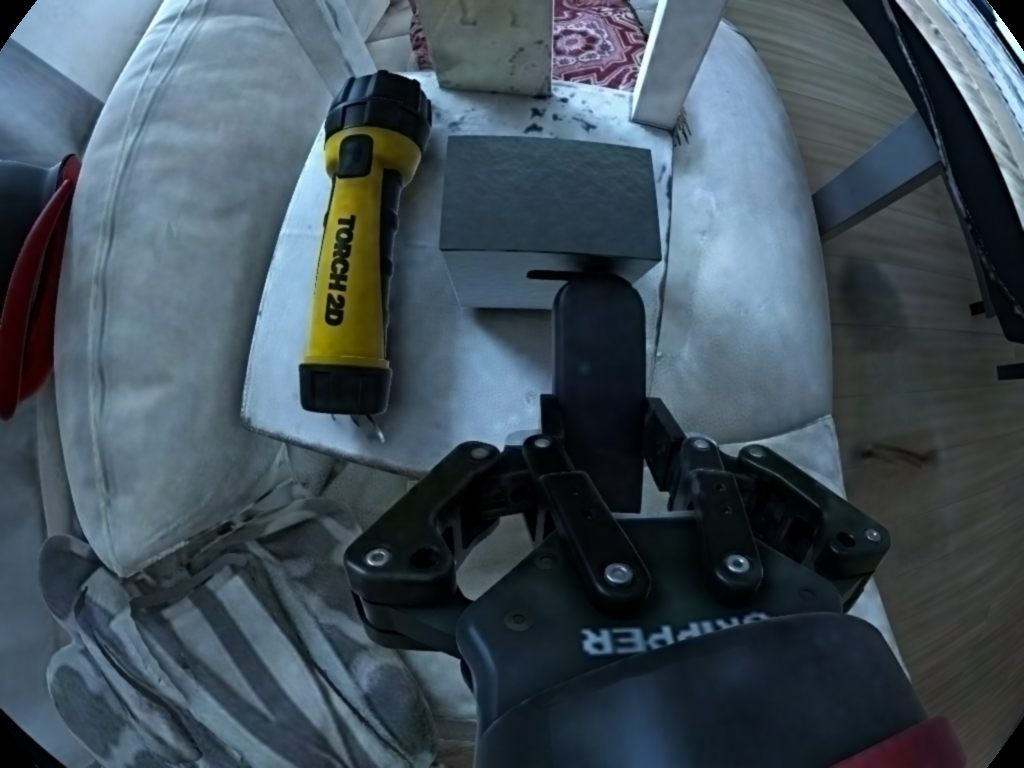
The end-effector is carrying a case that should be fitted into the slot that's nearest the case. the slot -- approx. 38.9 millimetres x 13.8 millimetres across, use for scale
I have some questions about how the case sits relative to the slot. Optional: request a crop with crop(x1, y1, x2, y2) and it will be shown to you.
crop(420, 100, 820, 500)
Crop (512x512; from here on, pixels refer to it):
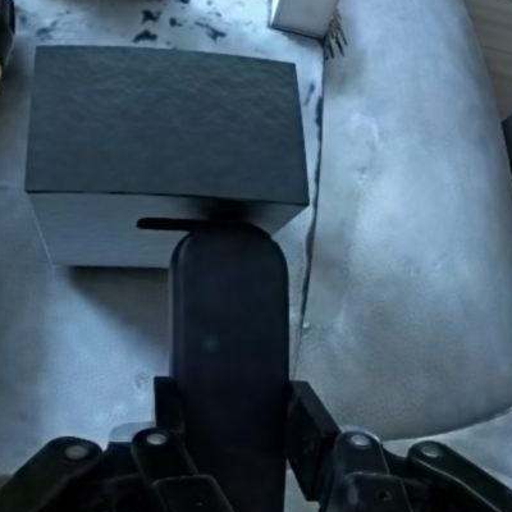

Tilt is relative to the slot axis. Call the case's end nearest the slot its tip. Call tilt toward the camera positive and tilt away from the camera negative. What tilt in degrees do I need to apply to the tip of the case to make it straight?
-3°

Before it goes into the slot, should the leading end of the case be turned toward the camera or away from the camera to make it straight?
away

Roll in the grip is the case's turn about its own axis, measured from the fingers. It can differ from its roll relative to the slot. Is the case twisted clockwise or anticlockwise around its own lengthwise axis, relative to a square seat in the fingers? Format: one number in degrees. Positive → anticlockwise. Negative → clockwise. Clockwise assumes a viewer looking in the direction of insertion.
-6

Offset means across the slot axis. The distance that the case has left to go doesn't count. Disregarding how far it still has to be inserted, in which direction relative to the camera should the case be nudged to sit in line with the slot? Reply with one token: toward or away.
away

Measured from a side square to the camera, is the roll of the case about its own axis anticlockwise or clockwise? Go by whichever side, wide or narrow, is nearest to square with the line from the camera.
clockwise

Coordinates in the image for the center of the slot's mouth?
(195, 225)

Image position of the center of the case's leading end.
(227, 222)

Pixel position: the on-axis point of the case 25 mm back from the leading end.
(229, 299)

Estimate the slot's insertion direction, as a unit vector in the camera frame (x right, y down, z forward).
[0.02, -1.00, 0.04]

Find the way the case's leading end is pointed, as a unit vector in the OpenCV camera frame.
[0.00, -1.00, -0.02]

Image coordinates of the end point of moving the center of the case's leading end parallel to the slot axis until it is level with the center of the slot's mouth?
(227, 220)

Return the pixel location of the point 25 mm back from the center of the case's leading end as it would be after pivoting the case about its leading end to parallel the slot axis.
(229, 299)
